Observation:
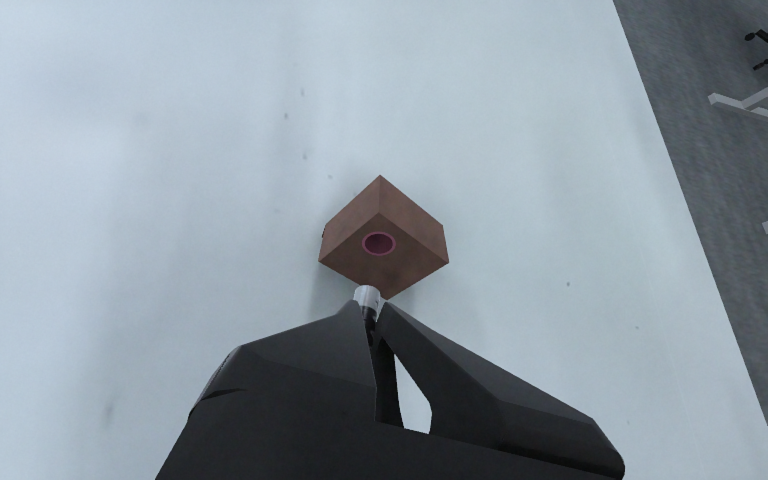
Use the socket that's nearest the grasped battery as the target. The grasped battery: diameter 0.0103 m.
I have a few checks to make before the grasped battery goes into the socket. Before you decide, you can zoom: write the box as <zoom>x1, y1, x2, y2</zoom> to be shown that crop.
<zoom>310, 180, 460, 330</zoom>
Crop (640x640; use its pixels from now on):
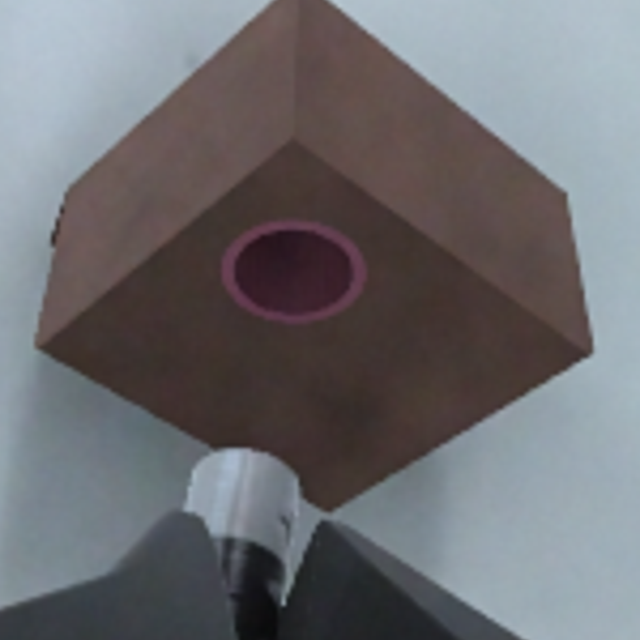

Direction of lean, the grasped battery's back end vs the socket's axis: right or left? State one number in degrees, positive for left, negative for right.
6

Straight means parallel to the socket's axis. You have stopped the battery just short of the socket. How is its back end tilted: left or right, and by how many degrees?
Left, 6°

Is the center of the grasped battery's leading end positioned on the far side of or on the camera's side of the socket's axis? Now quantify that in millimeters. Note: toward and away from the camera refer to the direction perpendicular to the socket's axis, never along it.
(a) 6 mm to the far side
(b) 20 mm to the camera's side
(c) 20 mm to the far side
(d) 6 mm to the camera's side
a

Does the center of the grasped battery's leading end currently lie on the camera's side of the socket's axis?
No

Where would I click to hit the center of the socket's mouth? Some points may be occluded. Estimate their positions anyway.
(293, 273)

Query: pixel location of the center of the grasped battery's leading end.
(248, 474)

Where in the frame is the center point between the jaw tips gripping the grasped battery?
(235, 581)

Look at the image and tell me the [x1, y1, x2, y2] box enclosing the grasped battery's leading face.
[195, 440, 301, 506]

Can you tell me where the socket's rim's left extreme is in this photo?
(233, 270)

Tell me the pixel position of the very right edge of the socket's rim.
(353, 276)

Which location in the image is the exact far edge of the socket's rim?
(291, 314)

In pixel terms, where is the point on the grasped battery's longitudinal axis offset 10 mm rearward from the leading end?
(231, 563)

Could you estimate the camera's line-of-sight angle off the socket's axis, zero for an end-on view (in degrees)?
45 degrees

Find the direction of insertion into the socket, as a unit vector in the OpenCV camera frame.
[0.01, -0.70, 0.72]

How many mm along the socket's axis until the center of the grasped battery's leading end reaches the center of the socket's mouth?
21 mm

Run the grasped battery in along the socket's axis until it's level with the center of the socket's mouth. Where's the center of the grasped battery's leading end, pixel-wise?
(257, 310)

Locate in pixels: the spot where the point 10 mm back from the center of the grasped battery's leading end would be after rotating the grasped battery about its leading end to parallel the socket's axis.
(242, 564)

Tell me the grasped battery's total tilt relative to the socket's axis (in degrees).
6 degrees

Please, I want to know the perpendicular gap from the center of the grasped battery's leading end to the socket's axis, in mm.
7 mm
